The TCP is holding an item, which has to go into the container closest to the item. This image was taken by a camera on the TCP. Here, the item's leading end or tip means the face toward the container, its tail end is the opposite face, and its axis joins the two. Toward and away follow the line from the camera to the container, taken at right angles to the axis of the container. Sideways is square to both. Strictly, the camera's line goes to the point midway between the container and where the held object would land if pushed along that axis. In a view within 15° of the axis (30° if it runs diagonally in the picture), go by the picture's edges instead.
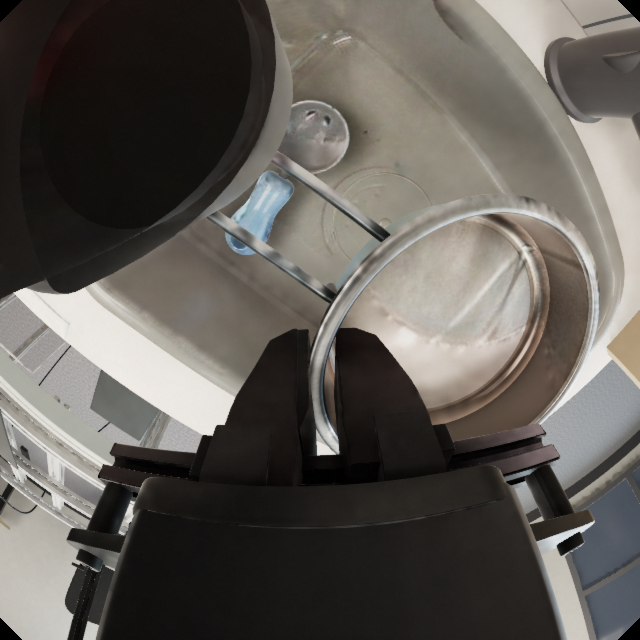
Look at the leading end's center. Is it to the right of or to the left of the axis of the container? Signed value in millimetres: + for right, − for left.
+0.2
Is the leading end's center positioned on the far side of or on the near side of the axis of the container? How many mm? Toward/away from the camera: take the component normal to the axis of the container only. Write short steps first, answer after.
Leading end at [445, 328], container at [404, 266]
Gap along the axis ≈ 7.8 mm
Pushed straight in, it lands at [438, 317]
Its miss has a component of 61.6 px to the far side
Scale that way ≈ 2.38 px/mm
Offset = 61.6 / 2.38 = 25.9 mm
Final answer: far side, 25.9 mm
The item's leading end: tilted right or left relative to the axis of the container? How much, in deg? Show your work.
Leading end at [445, 328]
20 mm back along its center line: [470, 360]
If it were straight, that would be at [466, 363]
The difference has a component of 4.7 px right
At about 3.2 px/mm, that's 4.7 / 3.2 = 1.5 mm
Its tail end leans asin(1.5 / 20) = 4° that way, so its leading end points left
Final answer: left, 4°
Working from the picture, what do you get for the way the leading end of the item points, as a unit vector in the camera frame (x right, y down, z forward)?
[-0.05, -0.46, 0.89]
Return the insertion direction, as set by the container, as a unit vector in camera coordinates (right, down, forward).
[0.01, -0.51, 0.86]
